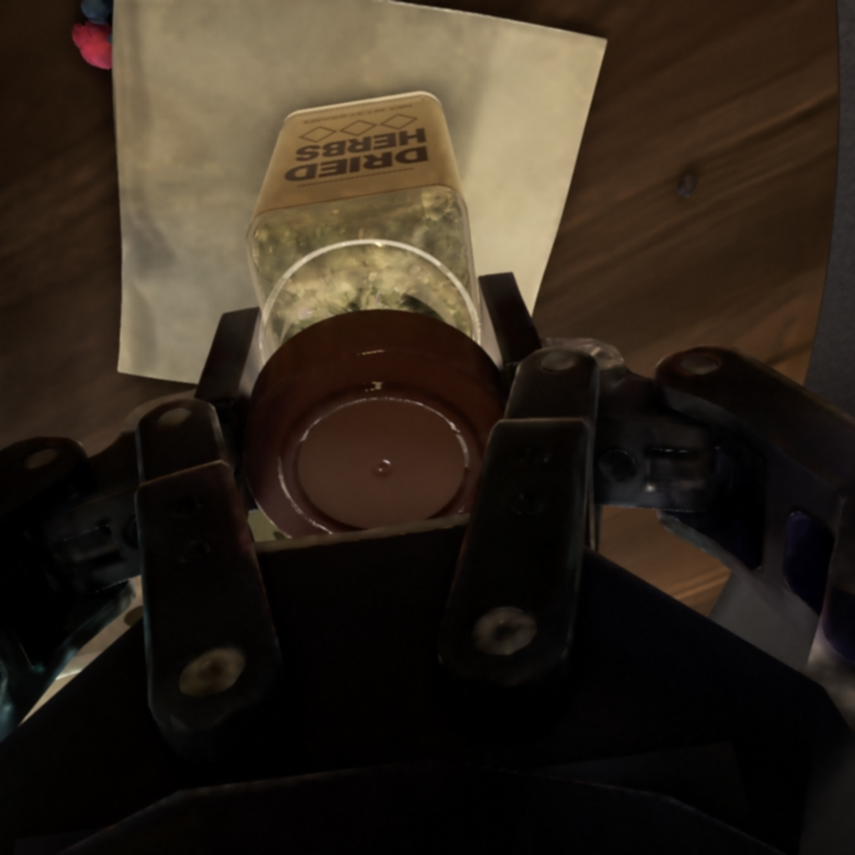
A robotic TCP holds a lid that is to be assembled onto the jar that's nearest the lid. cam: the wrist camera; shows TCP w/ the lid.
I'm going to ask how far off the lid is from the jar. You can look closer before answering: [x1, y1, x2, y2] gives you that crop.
[110, 140, 600, 630]
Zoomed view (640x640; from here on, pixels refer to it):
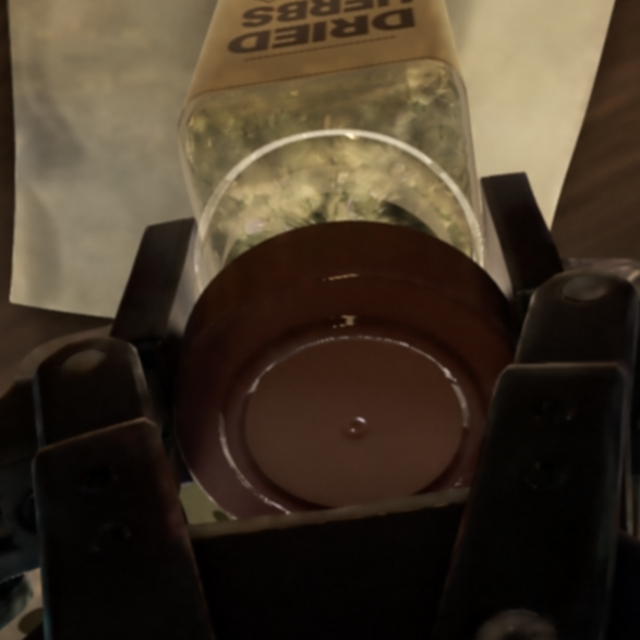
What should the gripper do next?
Swing the lid's tail end 2 deg toward the viewer, pivoting on its leading end. Shift the lid 1.7 mm to the left and 7.2 mm toward the viewer. Then push it straight on.
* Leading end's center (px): (353, 369)
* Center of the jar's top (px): (340, 302)
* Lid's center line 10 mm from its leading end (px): (354, 416)
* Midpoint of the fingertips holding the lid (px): (345, 255)
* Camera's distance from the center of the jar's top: 15.2 cm
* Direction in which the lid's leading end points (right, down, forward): [-0.06, -0.59, 0.80]
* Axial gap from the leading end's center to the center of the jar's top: 5.0 mm
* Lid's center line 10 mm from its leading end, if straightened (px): (353, 413)
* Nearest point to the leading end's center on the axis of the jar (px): (340, 322)
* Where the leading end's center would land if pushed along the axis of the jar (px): (352, 348)
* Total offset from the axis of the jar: 7.4 mm
